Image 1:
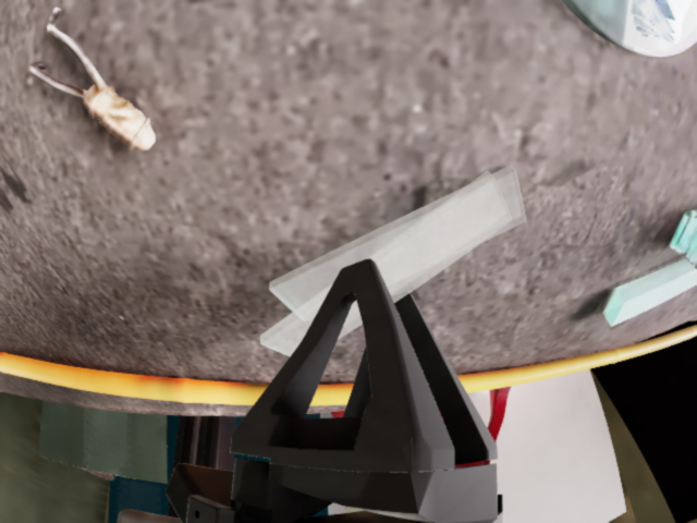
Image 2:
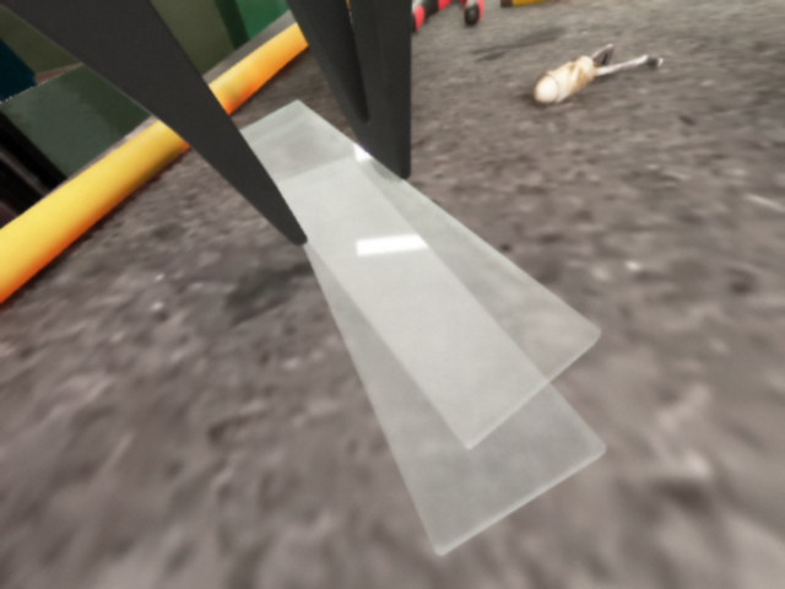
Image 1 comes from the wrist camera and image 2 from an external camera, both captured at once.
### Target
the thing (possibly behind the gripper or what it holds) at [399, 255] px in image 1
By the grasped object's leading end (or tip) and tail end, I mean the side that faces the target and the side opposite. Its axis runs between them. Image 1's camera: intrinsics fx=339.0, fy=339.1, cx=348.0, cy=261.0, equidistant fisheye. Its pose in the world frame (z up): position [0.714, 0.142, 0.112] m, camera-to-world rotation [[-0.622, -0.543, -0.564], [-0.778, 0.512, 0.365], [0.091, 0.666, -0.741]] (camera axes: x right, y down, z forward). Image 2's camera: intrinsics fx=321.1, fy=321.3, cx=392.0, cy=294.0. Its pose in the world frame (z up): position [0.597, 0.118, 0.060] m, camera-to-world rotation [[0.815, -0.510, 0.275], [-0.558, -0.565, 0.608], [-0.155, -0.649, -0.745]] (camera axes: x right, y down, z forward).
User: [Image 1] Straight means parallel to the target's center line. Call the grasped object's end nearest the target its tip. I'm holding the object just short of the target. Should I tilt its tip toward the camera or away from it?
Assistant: Away from the camera.
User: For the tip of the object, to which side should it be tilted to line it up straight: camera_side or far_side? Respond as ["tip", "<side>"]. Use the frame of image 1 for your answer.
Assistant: ["tip", "far_side"]
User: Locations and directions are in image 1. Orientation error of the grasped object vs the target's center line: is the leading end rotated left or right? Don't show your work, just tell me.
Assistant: Left
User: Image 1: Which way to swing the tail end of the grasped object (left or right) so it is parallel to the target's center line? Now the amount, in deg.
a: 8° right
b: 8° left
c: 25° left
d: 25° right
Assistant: b
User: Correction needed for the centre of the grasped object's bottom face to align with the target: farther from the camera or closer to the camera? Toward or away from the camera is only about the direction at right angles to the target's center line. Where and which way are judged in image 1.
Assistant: Closer
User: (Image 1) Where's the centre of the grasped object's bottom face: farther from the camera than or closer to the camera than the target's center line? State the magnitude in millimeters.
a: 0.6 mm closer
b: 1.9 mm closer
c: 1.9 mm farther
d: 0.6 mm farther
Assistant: c
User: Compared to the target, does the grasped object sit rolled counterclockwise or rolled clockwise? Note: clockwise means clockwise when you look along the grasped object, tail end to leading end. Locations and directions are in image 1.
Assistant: Counterclockwise
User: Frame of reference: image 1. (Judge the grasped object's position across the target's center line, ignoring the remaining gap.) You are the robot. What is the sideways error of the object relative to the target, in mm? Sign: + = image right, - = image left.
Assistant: -10.1 mm
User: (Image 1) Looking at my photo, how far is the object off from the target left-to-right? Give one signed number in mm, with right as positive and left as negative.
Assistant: -10.1 mm
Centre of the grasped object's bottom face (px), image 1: (380, 277)
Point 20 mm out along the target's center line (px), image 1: (409, 289)
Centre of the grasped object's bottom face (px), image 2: (352, 212)
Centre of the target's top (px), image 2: (371, 258)
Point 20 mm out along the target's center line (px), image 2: (352, 188)
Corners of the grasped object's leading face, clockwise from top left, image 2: (235, 149), (303, 112), (594, 343), (467, 452)
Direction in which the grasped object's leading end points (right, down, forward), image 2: [0.19, 0.53, 0.83]
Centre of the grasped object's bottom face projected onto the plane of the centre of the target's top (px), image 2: (359, 236)
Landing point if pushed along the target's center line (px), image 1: (377, 264)
